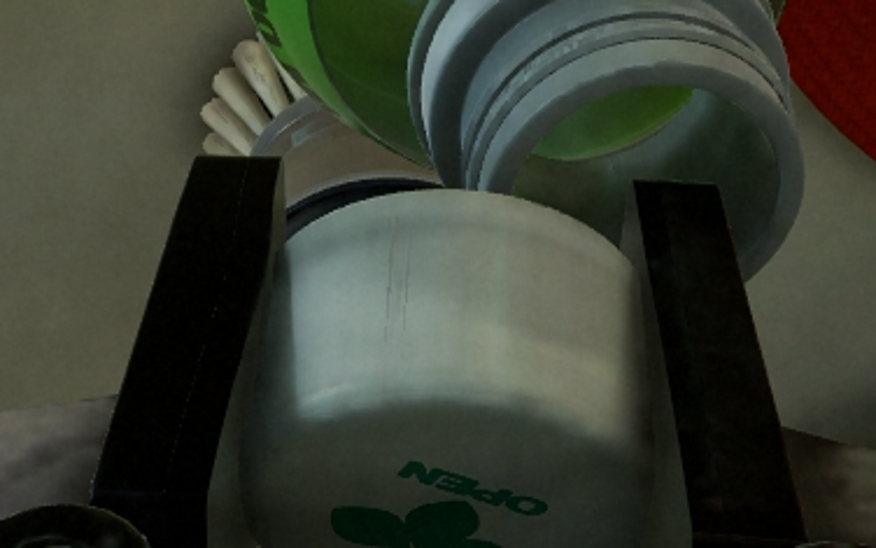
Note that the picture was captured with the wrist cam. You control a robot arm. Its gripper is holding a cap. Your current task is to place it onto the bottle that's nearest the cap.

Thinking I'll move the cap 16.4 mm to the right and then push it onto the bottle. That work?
Not yet. Swing the cap's back end 11° to the right and 11° toward the viewer, pivoting on its leading end. Then make that move, and push it straight on.
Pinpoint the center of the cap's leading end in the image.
[450, 313]
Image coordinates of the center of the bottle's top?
[644, 203]
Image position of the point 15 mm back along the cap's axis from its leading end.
[446, 489]
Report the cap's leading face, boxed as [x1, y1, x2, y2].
[252, 180, 650, 422]
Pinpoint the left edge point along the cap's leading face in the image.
[262, 334]
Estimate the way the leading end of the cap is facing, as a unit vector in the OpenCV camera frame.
[0.05, -0.72, 0.69]
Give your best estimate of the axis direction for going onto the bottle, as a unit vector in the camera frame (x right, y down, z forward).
[-0.09, -0.55, 0.83]
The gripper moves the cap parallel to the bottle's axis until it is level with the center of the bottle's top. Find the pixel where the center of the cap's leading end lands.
[441, 265]
